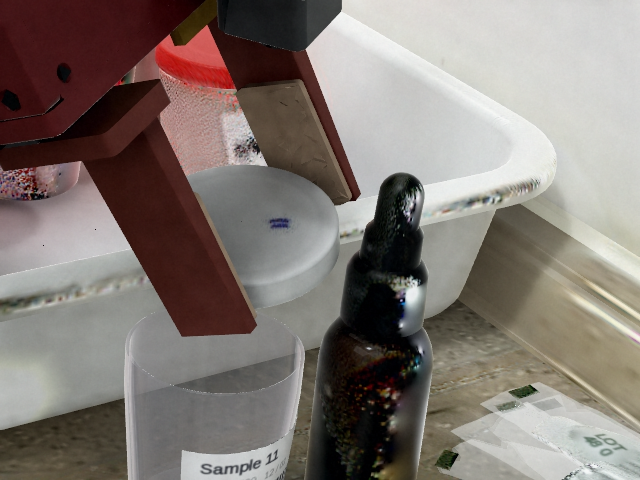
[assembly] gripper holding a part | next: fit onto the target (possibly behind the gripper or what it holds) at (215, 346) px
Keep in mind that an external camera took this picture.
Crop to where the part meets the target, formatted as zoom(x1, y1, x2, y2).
zoom(50, 90, 440, 480)
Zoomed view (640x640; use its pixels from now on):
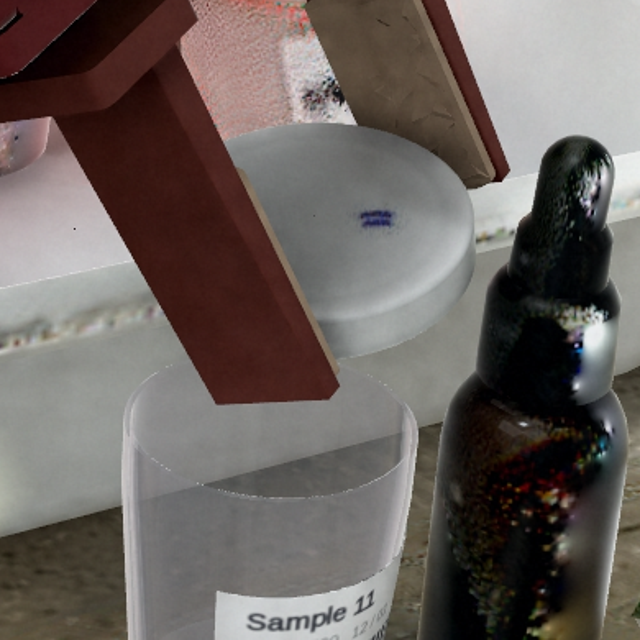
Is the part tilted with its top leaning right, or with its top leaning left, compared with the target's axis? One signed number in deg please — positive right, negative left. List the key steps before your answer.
Bottom at (314, 256)
10 mm back along its center line: (312, 209)
If it were straight, that would be at (319, 203)
The difference has a component of 5.8 px left
At about 6.03 px/mm, that's 5.8 / 6.03 = 1.0 mm
Its top leans asin(1.0 / 10) = 6° that way, so its bottom points right
=> -6
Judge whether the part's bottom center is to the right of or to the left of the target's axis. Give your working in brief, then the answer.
Bottom at (314, 256), target at (272, 420)
Gap along the axis ≈ 26.7 mm
Pushed straight on, it lands at (302, 394)
Its miss has a component of 28.1 px right
Scale that way ≈ 5.87 px/mm
Offset = 28.1 / 5.87 = 4.8 mm
=> Right
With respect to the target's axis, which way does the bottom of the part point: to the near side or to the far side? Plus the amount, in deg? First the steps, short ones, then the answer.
If it were straight, the part would be seen about 63° from end-on
It's seen about 51° from end-on
Its top leans 63 - 51 = 12° to the near side, so its bottom points to the far side
=> 12° to the far side
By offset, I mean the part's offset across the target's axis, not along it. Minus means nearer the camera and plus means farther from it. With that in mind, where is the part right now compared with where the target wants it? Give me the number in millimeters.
+9.9 mm
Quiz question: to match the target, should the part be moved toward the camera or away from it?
Toward it
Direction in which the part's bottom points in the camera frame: [0.00, 0.78, 0.63]
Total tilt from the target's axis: 13°
